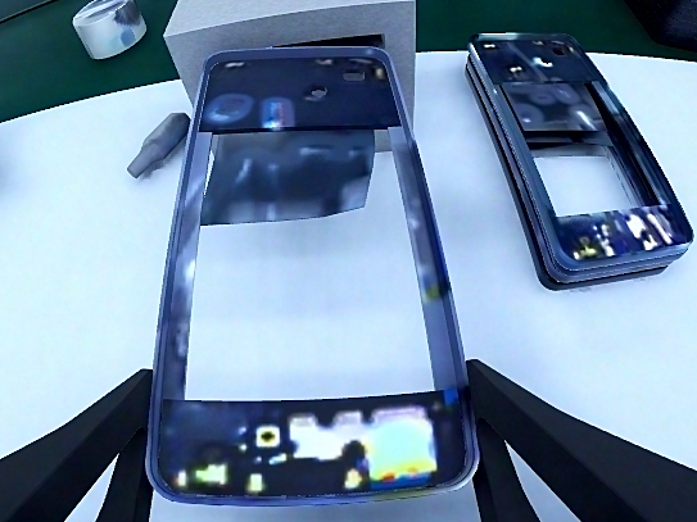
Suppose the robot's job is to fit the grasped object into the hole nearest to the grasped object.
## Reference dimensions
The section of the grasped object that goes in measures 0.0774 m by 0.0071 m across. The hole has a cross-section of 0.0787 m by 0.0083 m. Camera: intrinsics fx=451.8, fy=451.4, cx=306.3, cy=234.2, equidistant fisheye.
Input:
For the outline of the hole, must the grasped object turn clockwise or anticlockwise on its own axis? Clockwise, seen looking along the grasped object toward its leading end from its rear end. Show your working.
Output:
Across its leading end, its midline runs from (216, 57) to (377, 52)
Matched to the hole, that would run from (219, 65) to (377, 43)
So it's rolled about 8° clockwise
So: Anticlockwise

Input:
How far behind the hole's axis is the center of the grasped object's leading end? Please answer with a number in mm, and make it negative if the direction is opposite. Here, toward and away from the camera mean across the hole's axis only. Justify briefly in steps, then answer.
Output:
Leading end at (297, 53), hole at (296, 51)
Gap along the axis ≈ 7.5 mm
Pushed straight in, it lands at (296, 43)
Its miss has a component of 7.3 px toward the viewer
Scale that way ≈ 1.87 px/mm
Offset = 7.3 / 1.87 = 3.9 mm
So: -3.9

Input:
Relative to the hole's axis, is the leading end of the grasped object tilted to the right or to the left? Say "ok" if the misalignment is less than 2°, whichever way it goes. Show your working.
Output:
Leading end at (297, 53)
50 mm back along its center line: (300, 132)
If it were straight, that would be at (298, 132)
The difference has a component of 1.3 px to the right
At about 2.91 px/mm, that's 1.3 / 2.91 = 0.4 mm
Its rear end leans asin(0.4 / 50) = 0° that way
So: ok

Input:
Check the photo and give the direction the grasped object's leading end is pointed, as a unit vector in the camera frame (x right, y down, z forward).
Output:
[-0.04, -0.83, 0.56]
